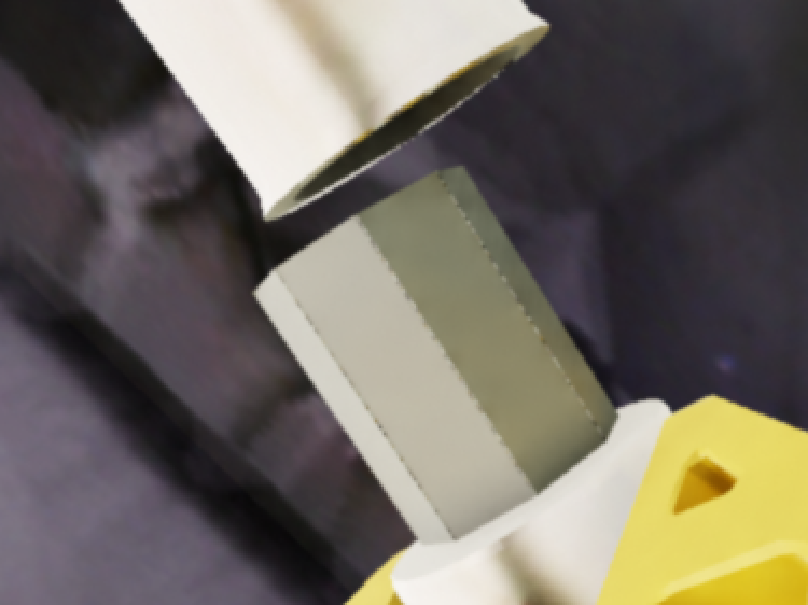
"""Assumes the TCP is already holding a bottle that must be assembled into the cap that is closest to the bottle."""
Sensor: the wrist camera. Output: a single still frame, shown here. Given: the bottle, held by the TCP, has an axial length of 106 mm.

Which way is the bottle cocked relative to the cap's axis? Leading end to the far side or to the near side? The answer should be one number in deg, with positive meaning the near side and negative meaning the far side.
-4.5

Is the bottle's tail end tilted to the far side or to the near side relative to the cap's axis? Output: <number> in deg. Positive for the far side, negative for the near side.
-4.5

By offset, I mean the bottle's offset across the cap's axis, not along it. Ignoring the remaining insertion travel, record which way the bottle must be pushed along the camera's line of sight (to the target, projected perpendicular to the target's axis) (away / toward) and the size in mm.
Toward, 2.6 mm

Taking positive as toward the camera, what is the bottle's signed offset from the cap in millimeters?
-2.6 mm

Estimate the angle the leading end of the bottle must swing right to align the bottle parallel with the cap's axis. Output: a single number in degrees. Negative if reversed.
-2.3

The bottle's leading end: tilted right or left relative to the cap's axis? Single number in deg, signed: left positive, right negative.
-2.3
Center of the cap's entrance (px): [408, 124]
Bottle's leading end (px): [358, 227]
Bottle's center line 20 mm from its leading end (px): [509, 459]
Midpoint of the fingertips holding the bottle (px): [590, 492]
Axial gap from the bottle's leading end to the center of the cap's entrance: 3.7 mm
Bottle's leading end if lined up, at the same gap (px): [440, 169]
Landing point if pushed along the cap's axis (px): [327, 183]
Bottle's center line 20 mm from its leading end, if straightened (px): [517, 449]
